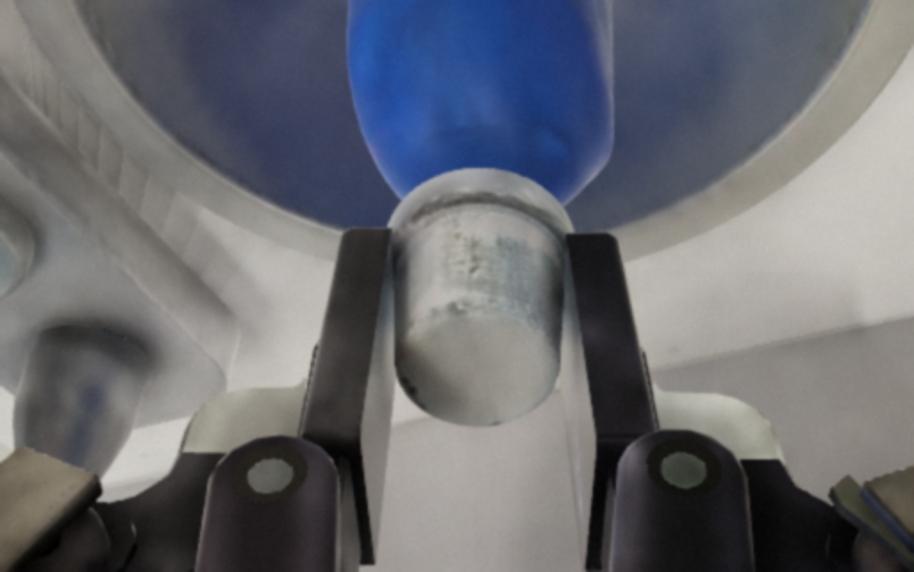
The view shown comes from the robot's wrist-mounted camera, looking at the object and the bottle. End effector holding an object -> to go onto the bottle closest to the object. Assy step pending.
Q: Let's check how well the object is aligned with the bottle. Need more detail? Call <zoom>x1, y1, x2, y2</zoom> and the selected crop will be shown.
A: <zoom>270, 10, 760, 500</zoom>
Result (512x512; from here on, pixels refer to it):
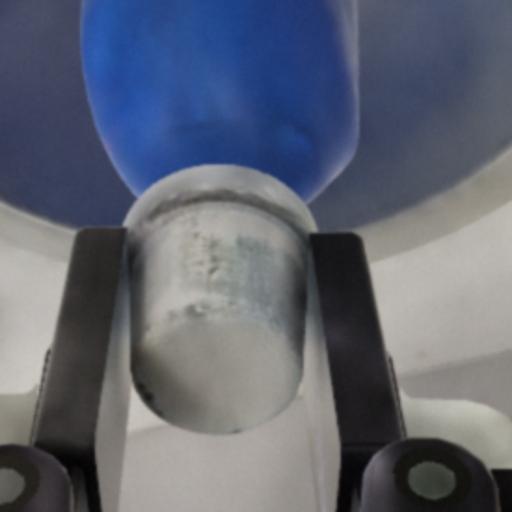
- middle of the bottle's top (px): (216, 169)
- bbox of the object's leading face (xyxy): [120, 162, 319, 326]
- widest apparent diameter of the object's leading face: 200 px
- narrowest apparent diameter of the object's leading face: 164 px
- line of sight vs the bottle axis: 44 degrees
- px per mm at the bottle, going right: 7.2
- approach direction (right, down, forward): [0.04, -0.76, 0.64]
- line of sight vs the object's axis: 35 degrees
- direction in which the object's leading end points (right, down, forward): [0.03, -0.60, 0.80]
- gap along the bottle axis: 17.3 mm
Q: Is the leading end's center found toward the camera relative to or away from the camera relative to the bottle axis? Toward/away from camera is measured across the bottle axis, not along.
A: toward
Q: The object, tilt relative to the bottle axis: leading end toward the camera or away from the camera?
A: away
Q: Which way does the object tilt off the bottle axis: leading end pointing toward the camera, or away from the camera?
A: away
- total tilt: 13 degrees
